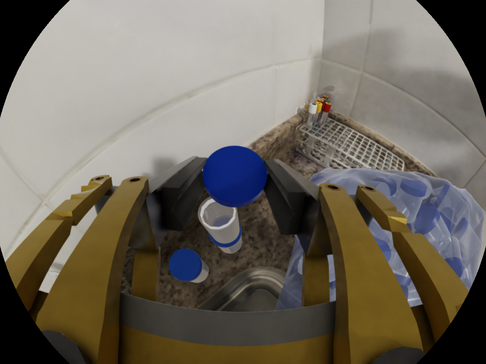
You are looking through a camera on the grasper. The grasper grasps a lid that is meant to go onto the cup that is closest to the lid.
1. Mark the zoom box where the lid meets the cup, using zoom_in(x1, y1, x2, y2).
zoom_in(180, 110, 330, 260)
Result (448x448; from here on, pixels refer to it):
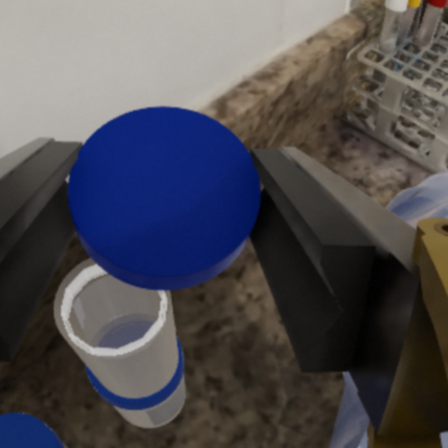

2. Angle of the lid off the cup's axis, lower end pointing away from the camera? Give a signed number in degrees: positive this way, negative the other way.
15

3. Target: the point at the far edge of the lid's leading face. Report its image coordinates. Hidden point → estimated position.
(140, 130)

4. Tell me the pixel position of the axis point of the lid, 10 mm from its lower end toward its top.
(164, 183)

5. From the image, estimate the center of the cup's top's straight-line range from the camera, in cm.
19.1 cm

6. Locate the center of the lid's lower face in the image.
(163, 202)

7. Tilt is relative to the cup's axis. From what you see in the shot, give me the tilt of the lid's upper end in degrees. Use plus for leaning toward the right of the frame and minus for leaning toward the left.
4°

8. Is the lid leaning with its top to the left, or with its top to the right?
Top to the right

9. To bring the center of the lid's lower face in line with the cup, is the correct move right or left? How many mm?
Left, 23 mm

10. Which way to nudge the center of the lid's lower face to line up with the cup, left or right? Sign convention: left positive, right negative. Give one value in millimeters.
23

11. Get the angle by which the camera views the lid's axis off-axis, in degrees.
27 deg

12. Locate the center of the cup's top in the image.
(112, 303)

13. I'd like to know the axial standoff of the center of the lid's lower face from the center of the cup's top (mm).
66 mm

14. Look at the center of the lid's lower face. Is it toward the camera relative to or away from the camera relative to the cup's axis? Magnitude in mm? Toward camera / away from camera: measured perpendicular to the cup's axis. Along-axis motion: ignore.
Toward, 16 mm

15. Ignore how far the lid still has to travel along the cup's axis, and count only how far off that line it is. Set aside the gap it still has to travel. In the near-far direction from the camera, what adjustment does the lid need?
Move it farther from the camera.

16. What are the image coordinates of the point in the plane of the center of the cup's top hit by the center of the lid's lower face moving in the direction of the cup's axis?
(185, 320)

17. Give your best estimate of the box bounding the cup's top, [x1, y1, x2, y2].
[61, 259, 164, 352]
